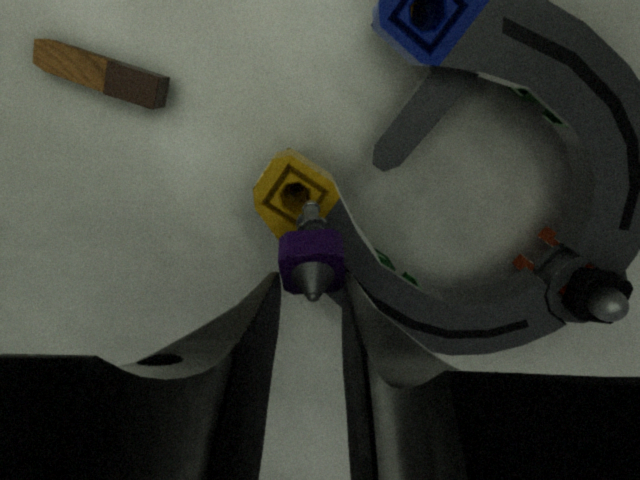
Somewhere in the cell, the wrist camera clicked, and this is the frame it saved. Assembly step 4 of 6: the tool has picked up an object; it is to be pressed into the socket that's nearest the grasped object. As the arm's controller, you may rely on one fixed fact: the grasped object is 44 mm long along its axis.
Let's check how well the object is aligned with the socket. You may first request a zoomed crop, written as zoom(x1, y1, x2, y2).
zoom(260, 170, 360, 270)
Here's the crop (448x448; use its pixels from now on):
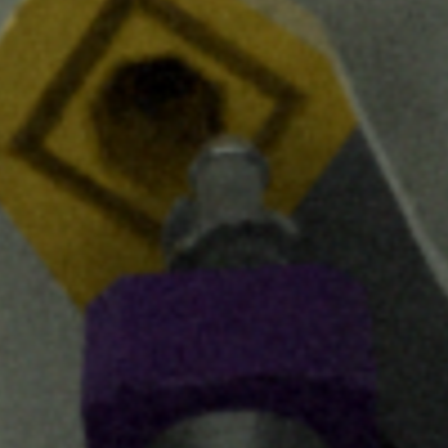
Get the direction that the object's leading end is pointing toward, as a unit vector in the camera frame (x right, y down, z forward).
[-0.03, -0.74, 0.67]
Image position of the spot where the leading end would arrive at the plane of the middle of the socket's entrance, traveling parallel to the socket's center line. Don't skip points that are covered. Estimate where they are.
(228, 119)
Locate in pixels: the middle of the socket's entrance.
(159, 125)
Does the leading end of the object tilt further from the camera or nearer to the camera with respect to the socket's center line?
Nearer
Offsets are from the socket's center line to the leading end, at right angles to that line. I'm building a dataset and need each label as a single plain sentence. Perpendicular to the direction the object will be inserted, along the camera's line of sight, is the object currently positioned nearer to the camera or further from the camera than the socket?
It is positioned nearer to the camera.
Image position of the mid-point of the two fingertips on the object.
(242, 441)
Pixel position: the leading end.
(228, 154)
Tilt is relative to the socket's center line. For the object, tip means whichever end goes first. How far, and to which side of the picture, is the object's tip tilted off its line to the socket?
3° to the left
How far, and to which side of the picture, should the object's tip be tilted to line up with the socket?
3° to the right
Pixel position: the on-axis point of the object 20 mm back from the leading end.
(232, 328)
